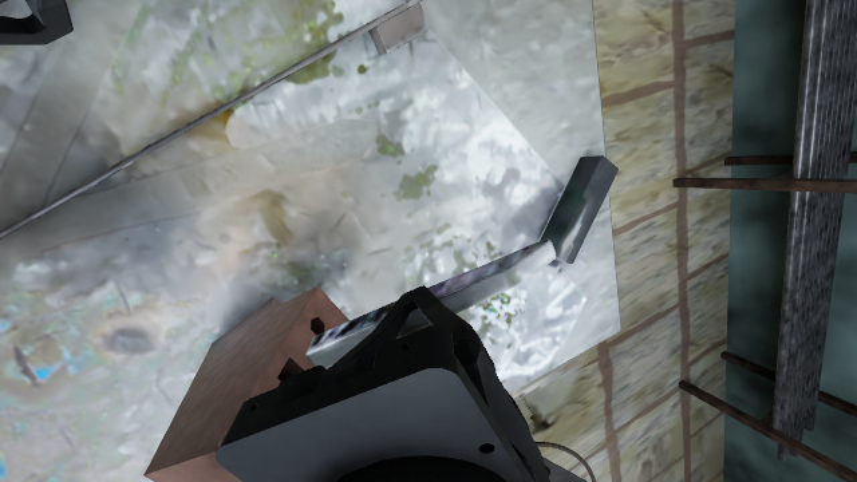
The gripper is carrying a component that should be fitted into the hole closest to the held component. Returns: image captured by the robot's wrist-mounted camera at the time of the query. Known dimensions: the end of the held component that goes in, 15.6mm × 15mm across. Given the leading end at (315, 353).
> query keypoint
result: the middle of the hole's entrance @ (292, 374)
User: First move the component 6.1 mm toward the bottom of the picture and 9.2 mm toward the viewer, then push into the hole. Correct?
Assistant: Not yet. That move goes the wrong way. Tilt the component's back end 8° toward the viewer, pivoting on its leading end. Shift the component 6.1 mm toward the bottom of the picture and 9.2 mm away from the viewer. Then slide it straight in.
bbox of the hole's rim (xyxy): [277, 356, 305, 393]
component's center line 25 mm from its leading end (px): (351, 338)
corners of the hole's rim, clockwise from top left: (289, 356), (305, 371), (294, 393), (277, 378)
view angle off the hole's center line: 43°
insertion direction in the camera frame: [-0.85, 0.42, 0.32]
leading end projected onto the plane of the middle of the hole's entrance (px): (277, 369)
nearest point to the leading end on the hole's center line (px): (329, 359)
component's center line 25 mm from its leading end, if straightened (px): (348, 339)
